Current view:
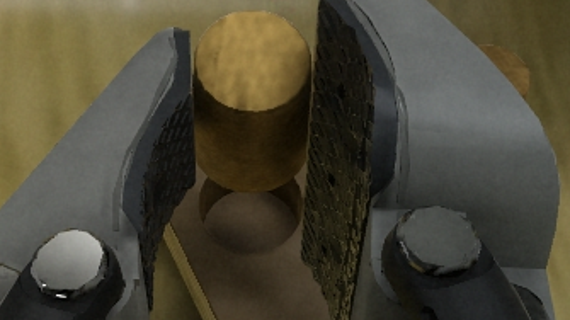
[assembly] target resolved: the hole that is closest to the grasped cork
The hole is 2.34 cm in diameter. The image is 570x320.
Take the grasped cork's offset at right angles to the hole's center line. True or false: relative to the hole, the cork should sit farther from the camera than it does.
True
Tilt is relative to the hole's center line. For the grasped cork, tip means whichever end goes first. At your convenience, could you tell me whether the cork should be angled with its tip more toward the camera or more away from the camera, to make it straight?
Toward
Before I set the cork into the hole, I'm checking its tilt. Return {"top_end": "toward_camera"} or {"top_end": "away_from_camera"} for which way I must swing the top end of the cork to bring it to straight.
{"top_end": "away_from_camera"}
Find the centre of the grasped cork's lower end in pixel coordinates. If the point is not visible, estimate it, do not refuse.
(250, 135)
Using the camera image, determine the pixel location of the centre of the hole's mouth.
(250, 202)
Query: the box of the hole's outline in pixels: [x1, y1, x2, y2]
[198, 155, 303, 253]
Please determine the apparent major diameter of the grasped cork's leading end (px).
123
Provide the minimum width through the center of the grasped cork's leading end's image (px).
114
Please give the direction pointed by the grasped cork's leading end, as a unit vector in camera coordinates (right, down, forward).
[0.02, 0.50, 0.86]
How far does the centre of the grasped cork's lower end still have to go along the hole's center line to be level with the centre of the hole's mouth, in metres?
0.0382 m
